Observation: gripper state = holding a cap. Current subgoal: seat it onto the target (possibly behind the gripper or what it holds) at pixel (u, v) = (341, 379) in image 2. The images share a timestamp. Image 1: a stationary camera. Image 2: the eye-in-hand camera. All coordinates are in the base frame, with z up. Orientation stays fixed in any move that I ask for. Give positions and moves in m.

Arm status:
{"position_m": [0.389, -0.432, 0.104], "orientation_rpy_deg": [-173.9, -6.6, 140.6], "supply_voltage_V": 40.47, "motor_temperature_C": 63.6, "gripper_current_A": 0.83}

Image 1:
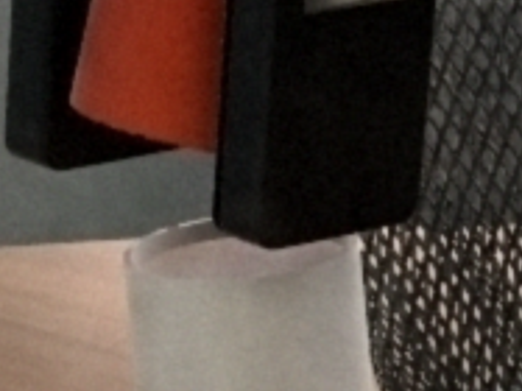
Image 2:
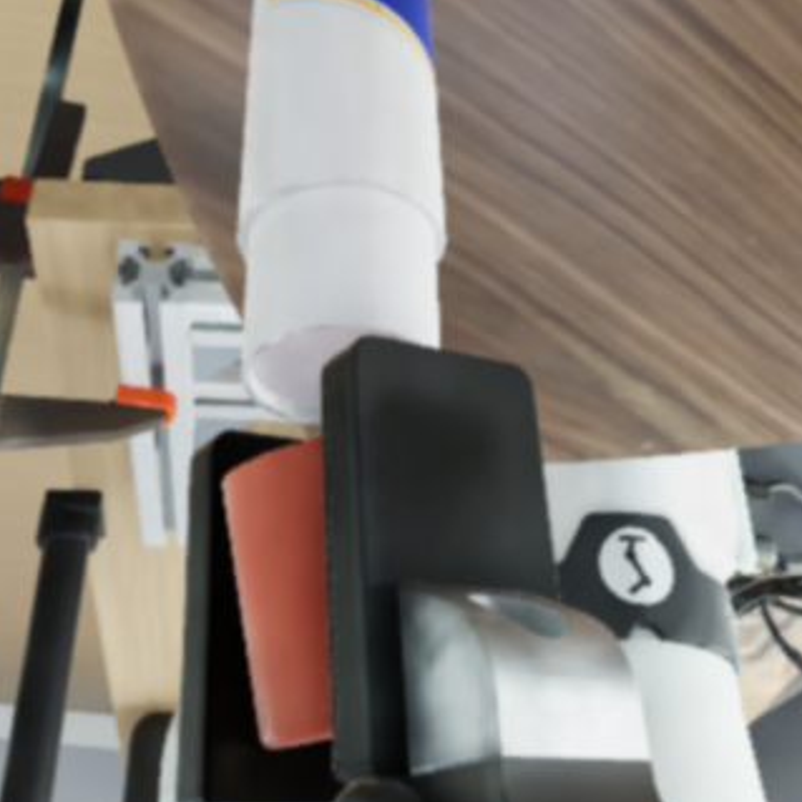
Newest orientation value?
[-173.9, -6.6, 140.6]
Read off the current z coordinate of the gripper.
0.104
